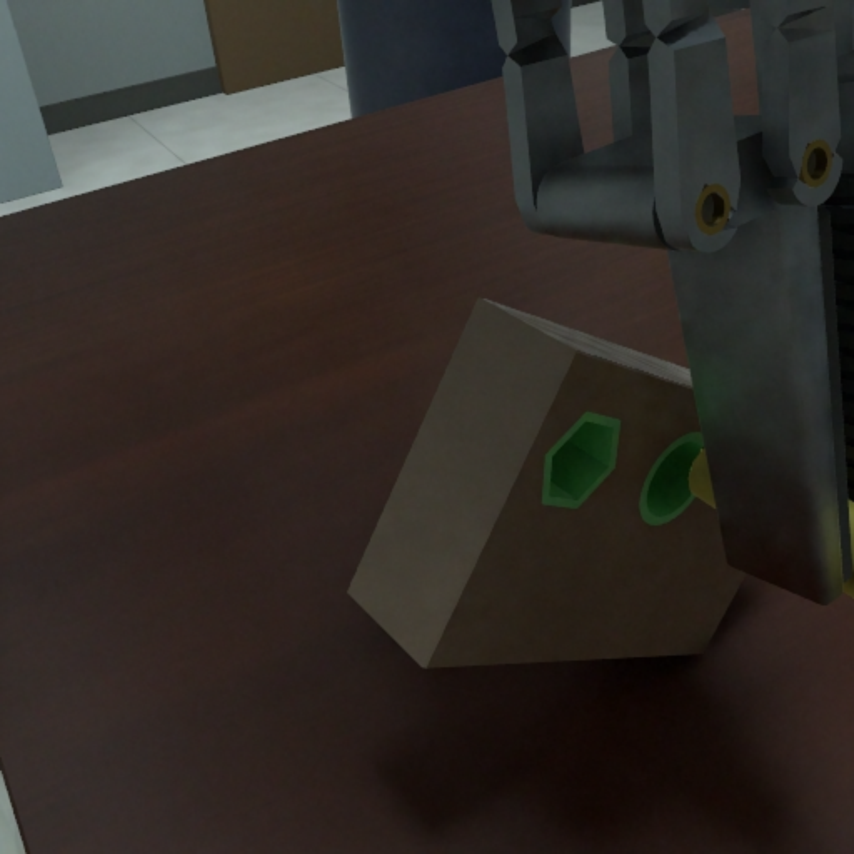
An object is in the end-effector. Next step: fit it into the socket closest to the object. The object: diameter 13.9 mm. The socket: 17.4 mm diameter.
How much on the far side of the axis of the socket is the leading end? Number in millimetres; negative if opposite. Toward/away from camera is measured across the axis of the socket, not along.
-7
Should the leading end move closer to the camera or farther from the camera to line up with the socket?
Farther
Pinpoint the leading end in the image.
(706, 459)
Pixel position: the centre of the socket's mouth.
(676, 479)
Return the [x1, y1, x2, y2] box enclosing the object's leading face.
[682, 429, 729, 488]
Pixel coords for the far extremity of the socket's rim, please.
(694, 489)
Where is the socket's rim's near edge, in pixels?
(657, 468)
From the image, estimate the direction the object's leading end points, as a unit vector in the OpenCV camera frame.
[-0.58, -0.45, 0.68]
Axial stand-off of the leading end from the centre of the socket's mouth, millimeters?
7 mm
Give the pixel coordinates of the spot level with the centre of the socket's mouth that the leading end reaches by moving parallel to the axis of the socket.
(678, 443)
